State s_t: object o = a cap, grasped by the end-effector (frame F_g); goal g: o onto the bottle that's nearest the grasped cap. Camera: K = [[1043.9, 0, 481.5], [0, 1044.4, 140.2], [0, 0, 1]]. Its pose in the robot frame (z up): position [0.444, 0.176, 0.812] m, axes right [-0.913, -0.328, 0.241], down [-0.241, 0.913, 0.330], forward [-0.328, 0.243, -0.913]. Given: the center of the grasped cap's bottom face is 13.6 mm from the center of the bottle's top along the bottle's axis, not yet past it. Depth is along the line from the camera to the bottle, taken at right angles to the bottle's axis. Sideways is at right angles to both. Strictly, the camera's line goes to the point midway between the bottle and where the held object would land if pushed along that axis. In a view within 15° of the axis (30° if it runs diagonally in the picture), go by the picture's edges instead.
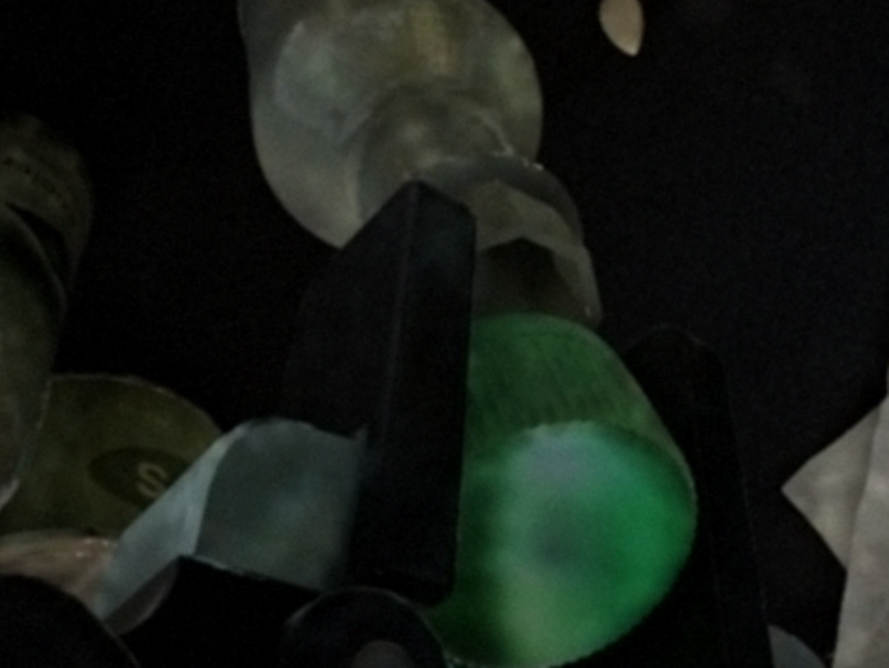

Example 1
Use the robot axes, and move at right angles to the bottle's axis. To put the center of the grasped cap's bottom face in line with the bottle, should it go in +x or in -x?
-x
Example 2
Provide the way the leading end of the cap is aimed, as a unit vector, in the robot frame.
[0.01, -0.02, -1.00]
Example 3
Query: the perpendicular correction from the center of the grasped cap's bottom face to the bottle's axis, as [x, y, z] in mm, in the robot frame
[-2.5, -5.7, 0.0]
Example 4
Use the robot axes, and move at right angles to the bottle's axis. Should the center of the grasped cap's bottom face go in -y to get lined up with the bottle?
Yes
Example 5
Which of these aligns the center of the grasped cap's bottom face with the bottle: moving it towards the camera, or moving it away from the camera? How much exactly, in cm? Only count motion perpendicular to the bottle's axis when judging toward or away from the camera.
Towards, 0.25 cm
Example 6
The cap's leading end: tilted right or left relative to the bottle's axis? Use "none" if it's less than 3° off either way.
none
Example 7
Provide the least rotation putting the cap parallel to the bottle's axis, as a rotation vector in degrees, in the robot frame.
[1, 0, 0]
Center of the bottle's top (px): [508, 316]
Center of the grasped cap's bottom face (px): [502, 435]
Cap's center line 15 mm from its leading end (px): [550, 549]
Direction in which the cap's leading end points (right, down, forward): [-0.24, -0.35, 0.91]
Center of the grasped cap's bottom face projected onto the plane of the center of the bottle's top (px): [468, 359]
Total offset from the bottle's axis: 0.63 cm
